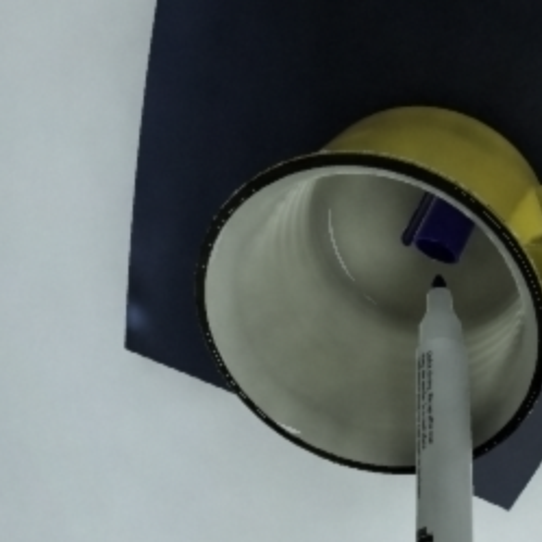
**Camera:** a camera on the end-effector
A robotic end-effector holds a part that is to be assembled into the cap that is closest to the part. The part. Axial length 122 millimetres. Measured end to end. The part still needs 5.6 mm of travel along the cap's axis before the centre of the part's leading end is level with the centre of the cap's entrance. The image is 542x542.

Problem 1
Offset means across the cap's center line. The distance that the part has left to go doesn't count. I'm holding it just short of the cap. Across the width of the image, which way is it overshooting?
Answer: To the right.
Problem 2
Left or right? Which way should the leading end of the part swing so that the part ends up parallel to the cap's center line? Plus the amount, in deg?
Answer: right, 21°
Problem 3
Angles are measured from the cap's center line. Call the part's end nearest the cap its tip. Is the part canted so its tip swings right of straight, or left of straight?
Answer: Left
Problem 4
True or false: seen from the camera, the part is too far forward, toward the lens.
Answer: False
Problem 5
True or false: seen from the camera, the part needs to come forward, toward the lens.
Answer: True
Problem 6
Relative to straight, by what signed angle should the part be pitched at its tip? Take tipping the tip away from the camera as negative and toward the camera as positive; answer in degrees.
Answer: +22°
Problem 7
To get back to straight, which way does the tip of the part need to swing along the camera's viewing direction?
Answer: Toward the camera
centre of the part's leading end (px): [438, 275]
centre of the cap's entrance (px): [435, 251]
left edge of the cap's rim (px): [416, 241]
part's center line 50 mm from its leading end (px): [443, 418]
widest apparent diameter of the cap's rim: 43 px
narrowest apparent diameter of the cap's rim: 16 px
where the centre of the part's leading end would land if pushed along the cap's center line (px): [445, 260]
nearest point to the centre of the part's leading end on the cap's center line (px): [428, 266]
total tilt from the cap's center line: 30°
